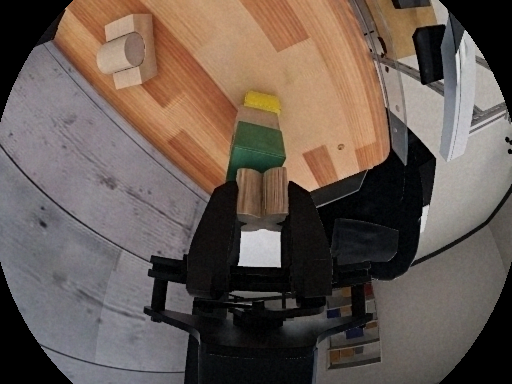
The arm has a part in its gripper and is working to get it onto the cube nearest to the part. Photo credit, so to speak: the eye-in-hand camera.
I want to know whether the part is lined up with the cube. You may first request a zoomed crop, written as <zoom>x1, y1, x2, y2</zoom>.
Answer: <zoom>190, 110, 350, 270</zoom>
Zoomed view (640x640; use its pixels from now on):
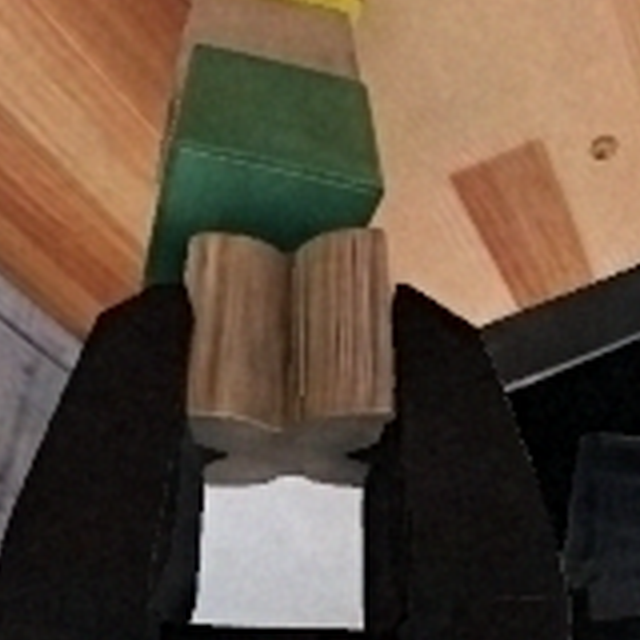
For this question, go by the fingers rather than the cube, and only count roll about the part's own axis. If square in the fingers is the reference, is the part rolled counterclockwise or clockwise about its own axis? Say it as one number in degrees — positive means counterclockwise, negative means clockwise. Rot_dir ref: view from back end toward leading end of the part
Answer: +7
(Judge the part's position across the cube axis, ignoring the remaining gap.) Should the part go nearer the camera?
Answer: Yes
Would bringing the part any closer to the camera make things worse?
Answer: No
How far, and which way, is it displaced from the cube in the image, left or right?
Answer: 5.4 mm right
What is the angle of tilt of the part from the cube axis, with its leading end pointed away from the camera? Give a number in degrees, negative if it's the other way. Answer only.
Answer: -10
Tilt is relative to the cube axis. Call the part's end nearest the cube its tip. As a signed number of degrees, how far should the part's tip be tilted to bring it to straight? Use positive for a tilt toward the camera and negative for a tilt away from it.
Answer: -10°
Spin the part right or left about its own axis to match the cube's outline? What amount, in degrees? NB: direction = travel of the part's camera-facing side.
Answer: right, 21 degrees
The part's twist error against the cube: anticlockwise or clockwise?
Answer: The twist error is anticlockwise.
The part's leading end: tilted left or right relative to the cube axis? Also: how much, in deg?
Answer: right, 2 degrees
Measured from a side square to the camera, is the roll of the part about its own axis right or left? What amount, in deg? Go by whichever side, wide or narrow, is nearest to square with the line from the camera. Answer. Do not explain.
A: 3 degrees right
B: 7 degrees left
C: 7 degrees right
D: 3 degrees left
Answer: B
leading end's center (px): (294, 284)
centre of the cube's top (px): (254, 246)
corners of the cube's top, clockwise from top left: (169, 140), (389, 189), (322, 331), (138, 297)
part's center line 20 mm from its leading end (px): (288, 422)
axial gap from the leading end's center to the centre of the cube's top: 5.8 mm
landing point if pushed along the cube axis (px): (293, 254)
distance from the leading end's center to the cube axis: 5.6 mm
